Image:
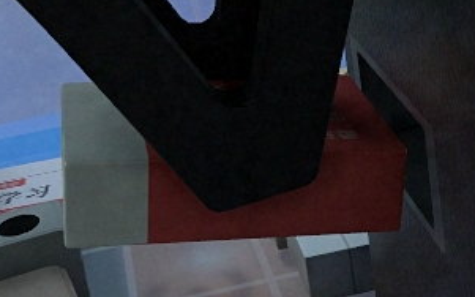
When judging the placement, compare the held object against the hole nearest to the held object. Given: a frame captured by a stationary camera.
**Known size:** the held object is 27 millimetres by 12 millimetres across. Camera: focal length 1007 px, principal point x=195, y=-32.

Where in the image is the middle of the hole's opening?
x=392, y=133

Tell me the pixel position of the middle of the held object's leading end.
x=373, y=146

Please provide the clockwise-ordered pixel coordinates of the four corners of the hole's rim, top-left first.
x=356, y=49, x=424, y=128, x=435, y=232, x=367, y=136

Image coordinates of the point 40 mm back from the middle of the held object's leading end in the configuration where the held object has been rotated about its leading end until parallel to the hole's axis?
x=96, y=205

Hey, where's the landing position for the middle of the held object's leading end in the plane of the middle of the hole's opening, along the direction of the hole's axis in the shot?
x=398, y=141

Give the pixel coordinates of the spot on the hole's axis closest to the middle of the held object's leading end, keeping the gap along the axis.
x=368, y=138

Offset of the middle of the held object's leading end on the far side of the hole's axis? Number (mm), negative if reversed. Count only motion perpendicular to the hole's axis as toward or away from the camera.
-2.0

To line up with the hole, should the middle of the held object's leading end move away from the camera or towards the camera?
away

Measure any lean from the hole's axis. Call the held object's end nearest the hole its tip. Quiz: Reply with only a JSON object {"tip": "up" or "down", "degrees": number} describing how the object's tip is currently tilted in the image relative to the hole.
{"tip": "down", "degrees": 9}

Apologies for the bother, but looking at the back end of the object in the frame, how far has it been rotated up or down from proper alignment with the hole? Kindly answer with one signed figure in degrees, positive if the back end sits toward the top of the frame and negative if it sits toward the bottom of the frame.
+9°

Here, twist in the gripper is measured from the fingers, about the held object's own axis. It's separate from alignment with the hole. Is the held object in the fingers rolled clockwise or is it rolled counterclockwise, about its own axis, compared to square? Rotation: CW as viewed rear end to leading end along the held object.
clockwise

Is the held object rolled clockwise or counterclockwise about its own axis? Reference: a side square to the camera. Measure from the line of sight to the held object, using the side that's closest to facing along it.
clockwise

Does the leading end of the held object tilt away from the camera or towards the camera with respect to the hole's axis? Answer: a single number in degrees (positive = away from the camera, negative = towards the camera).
5

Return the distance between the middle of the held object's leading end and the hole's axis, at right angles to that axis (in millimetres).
2.4 mm
